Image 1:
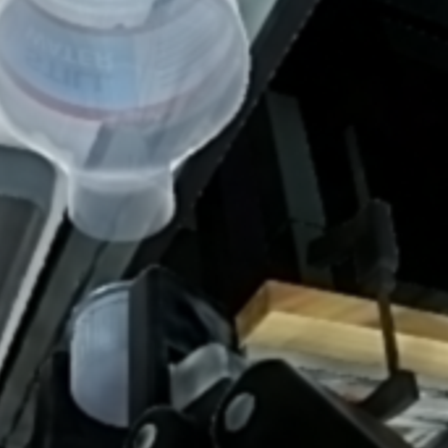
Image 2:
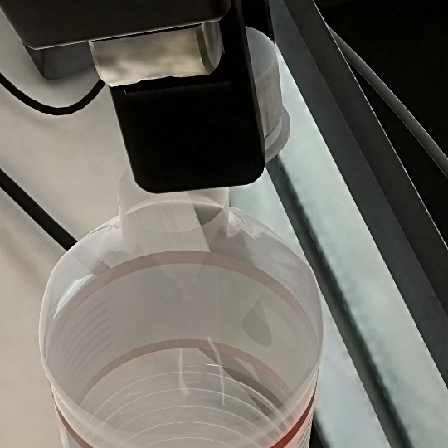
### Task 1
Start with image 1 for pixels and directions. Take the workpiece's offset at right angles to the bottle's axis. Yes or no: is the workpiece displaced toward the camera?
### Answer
No
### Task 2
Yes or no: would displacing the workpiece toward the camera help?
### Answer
Yes
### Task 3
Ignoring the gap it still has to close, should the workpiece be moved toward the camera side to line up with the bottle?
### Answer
Yes
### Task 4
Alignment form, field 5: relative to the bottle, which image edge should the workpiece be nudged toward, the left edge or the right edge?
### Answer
Left edge
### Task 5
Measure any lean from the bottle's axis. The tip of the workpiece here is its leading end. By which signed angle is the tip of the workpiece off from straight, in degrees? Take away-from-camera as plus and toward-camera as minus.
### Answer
+13°
